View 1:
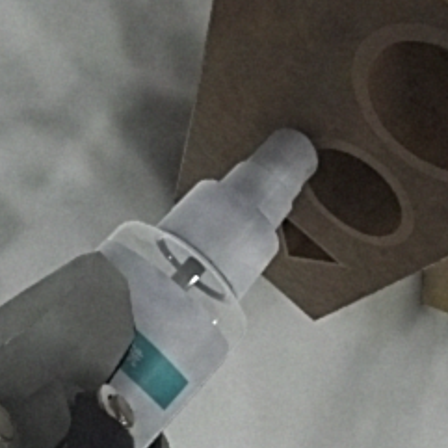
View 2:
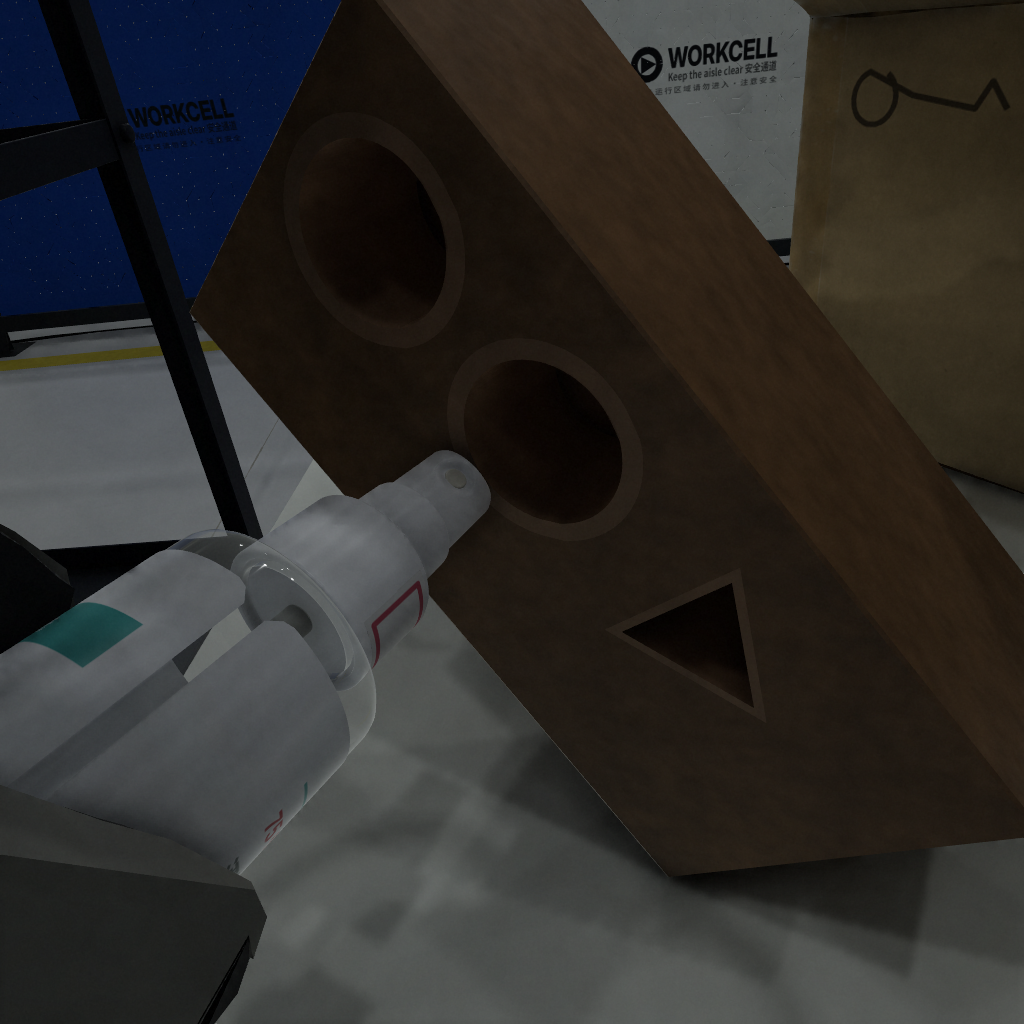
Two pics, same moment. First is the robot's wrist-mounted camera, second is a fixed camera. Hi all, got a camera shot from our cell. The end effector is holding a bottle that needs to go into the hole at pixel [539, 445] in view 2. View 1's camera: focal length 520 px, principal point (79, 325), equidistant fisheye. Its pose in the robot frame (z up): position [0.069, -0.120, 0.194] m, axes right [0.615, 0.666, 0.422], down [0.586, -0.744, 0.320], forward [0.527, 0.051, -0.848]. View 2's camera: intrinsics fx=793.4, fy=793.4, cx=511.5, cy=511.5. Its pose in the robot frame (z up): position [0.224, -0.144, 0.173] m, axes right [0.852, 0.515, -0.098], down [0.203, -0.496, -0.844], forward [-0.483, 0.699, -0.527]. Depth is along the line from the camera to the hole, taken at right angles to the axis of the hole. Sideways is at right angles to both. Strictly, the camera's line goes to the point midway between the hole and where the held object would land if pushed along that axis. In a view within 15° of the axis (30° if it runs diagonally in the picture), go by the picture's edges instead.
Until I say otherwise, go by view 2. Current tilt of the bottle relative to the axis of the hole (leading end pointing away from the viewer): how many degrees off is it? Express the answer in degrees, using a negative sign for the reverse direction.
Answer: -0.8
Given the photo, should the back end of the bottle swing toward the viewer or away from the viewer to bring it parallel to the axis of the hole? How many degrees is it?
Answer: 0.8° toward
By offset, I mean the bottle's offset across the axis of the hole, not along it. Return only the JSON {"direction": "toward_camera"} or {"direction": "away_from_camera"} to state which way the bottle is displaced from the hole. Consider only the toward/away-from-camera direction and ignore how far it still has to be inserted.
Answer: {"direction": "away_from_camera"}
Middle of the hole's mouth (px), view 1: (352, 194)
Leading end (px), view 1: (297, 148)
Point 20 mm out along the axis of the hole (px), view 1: (314, 245)
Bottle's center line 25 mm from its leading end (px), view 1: (243, 211)
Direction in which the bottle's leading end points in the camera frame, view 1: [0.68, -0.74, 0.05]
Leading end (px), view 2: (460, 482)
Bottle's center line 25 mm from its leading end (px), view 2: (376, 553)
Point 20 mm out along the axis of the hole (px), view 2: (476, 501)
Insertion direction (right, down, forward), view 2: [0.51, -0.50, 0.70]
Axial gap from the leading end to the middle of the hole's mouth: 2.3 mm
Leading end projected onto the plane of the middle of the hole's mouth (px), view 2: (467, 476)
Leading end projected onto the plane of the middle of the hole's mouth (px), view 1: (301, 143)
